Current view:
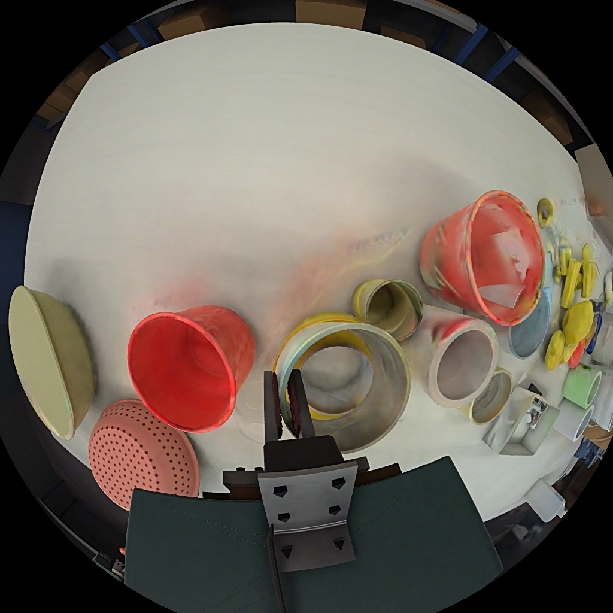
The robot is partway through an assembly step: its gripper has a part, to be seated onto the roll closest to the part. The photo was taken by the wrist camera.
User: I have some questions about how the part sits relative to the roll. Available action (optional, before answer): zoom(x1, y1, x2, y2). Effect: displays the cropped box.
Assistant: zoom(170, 220, 470, 520)
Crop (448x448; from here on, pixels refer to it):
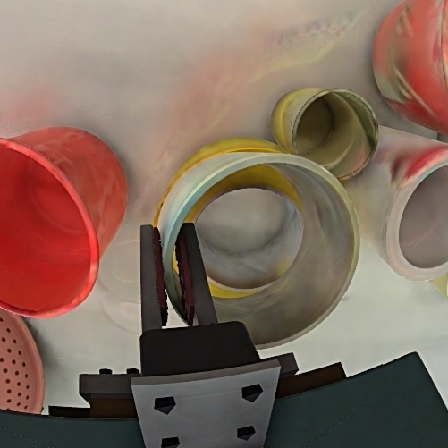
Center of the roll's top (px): [248, 242]
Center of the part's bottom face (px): [237, 231]
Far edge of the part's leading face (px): [256, 298]
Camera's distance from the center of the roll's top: 24.3 cm
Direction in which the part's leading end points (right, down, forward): [-0.17, 0.06, 0.98]
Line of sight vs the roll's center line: 27 degrees
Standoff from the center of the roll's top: 38.3 mm
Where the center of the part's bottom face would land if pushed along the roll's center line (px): [233, 208]
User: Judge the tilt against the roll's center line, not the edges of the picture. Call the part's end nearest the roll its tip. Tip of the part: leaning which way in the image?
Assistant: Left
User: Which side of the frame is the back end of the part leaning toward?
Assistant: Right
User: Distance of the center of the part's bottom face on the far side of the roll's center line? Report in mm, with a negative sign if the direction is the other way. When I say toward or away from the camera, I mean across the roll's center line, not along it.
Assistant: -27.9
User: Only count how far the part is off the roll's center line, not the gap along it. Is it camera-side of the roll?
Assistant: Yes.
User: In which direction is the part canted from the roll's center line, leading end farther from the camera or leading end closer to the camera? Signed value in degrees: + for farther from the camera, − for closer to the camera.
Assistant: 8
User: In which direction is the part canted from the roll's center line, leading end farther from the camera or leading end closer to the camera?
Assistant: Farther
